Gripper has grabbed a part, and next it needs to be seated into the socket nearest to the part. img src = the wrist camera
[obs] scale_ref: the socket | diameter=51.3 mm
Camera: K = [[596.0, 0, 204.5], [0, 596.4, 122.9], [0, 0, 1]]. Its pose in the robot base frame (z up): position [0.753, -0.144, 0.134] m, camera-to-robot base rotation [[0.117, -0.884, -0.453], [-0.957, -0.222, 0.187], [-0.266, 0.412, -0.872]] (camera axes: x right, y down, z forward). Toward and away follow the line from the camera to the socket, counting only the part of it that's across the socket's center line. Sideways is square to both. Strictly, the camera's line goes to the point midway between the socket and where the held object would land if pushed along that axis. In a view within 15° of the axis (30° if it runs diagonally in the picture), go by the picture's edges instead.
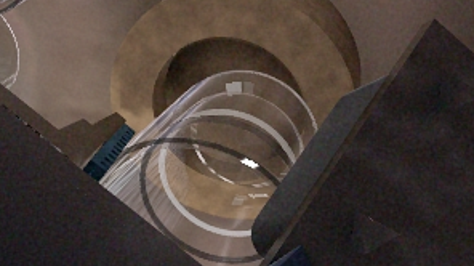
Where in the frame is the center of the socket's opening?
(226, 113)
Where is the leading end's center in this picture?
(246, 136)
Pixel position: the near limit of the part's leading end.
(278, 77)
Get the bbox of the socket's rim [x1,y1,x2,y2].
[152, 36, 306, 181]
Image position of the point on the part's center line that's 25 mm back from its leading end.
(228, 173)
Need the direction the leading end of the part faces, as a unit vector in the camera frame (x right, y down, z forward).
[0.27, -0.41, 0.87]
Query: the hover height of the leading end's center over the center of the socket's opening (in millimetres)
1
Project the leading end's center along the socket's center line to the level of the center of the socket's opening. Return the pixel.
(247, 134)
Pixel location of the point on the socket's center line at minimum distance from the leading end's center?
(225, 114)
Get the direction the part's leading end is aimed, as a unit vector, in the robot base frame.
[0.00, 0.00, -1.00]
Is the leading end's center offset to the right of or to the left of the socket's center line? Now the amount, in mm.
9 mm right
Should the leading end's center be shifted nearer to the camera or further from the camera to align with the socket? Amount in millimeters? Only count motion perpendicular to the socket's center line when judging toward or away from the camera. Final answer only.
3 mm nearer
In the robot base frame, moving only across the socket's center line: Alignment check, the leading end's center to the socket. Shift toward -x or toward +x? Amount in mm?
6 mm +x
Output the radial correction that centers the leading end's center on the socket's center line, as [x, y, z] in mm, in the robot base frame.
[6.0, 7.8, 0.0]
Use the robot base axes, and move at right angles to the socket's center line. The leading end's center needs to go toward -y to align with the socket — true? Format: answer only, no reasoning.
no
